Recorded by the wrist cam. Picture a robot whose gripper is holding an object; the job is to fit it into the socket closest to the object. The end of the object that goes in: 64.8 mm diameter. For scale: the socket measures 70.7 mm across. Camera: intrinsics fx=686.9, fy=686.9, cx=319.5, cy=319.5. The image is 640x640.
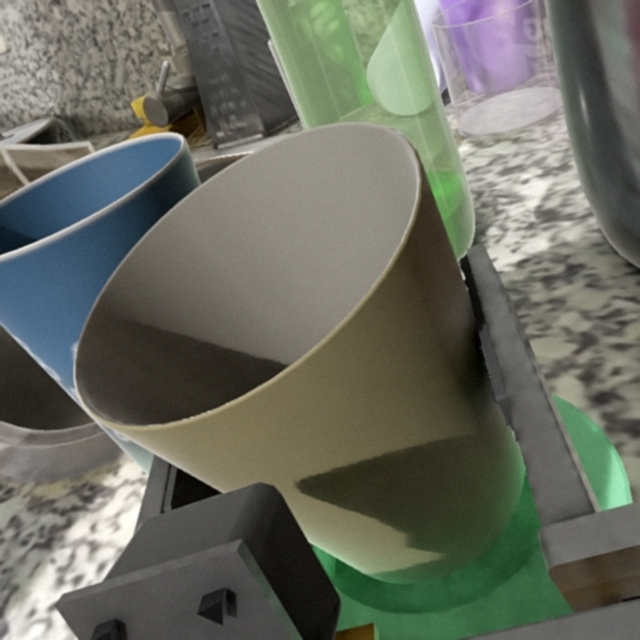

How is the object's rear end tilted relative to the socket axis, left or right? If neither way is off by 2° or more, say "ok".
left
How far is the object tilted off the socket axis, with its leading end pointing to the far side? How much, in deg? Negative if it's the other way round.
7
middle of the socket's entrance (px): (425, 500)
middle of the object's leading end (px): (422, 482)
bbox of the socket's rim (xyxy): [311, 414, 553, 613]
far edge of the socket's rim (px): (395, 426)
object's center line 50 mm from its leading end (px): (336, 378)
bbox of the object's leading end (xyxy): [331, 395, 525, 584]
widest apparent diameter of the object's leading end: 210 px
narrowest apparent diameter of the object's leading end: 170 px
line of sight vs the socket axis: 43°
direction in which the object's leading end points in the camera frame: [0.50, 0.64, 0.59]
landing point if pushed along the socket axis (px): (429, 499)
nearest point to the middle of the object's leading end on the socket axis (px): (418, 483)
